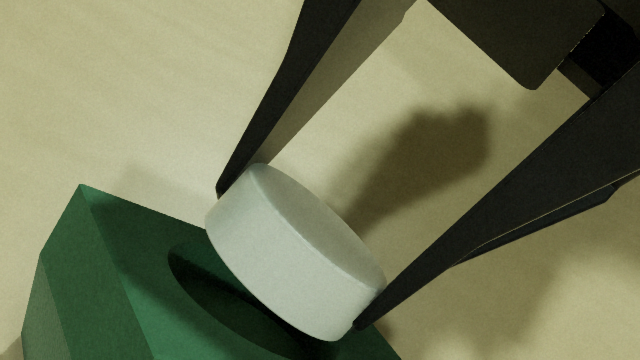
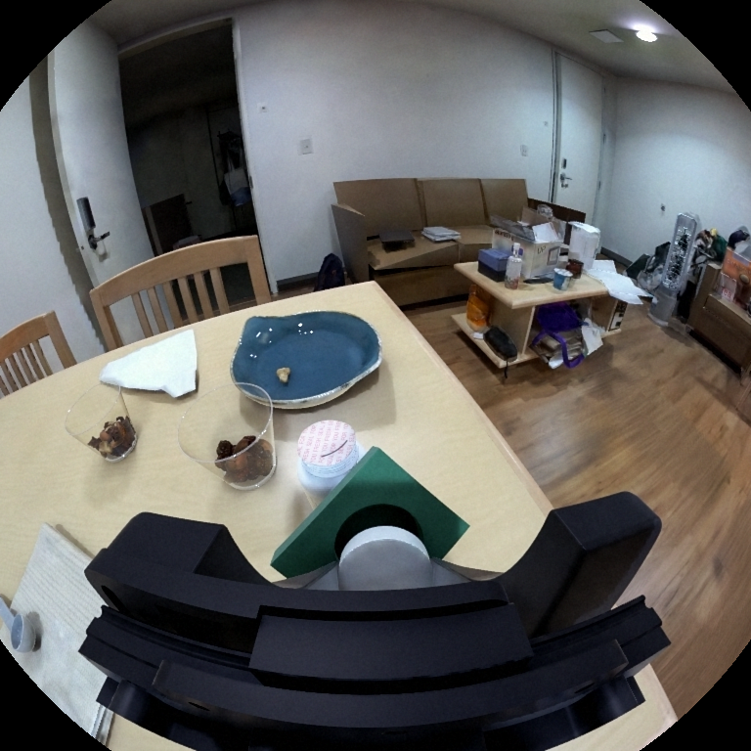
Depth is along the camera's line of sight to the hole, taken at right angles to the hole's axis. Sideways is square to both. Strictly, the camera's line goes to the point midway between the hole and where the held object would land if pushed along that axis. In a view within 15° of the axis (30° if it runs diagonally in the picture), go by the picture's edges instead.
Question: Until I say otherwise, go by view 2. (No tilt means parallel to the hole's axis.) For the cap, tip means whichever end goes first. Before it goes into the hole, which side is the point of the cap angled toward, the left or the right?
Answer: It's angled toward the right.
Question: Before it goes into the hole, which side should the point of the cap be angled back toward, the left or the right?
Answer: It should be angled back toward the left.
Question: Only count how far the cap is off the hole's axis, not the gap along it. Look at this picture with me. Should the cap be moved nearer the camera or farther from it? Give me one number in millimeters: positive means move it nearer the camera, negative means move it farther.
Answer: +9 mm
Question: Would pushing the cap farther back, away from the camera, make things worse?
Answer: Yes
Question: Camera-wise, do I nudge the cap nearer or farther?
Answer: nearer
